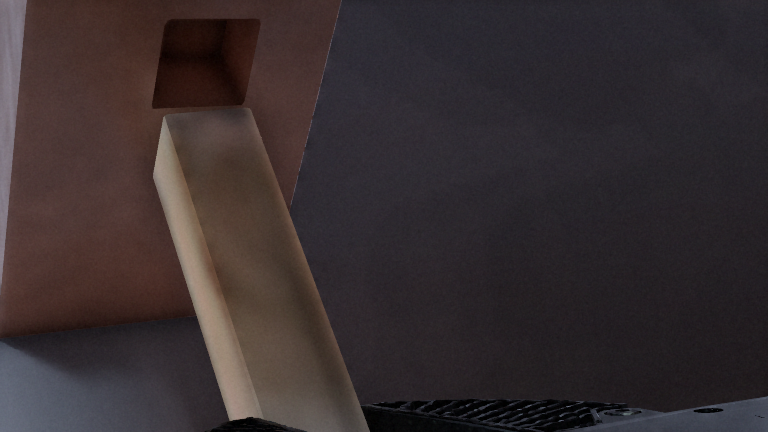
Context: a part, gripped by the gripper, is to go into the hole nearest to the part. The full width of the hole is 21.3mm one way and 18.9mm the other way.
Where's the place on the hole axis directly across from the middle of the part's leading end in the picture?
(213, 79)
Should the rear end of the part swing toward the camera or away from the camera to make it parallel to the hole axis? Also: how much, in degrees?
10° toward
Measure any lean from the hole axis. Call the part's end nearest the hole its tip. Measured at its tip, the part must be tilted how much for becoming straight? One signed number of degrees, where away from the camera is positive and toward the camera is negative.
+10°
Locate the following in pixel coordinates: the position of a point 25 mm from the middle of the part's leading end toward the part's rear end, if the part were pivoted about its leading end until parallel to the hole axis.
(239, 226)
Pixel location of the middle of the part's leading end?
(200, 139)
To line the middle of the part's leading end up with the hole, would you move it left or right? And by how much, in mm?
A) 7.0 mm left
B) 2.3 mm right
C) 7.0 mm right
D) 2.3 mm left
C
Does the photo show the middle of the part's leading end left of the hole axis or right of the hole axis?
left
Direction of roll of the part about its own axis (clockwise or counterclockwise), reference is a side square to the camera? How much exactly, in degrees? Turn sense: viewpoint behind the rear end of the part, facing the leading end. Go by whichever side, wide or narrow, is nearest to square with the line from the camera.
18° clockwise
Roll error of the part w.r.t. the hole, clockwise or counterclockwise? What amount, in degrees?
4° counterclockwise
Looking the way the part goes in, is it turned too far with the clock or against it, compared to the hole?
Against it
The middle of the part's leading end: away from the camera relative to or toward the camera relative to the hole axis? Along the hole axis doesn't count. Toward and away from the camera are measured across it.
away
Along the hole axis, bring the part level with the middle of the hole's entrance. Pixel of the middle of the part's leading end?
(193, 124)
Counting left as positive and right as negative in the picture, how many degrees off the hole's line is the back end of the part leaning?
5°
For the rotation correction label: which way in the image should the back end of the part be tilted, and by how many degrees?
Right, 5°
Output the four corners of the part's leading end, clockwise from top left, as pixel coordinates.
(162, 112), (251, 102), (236, 165), (150, 175)
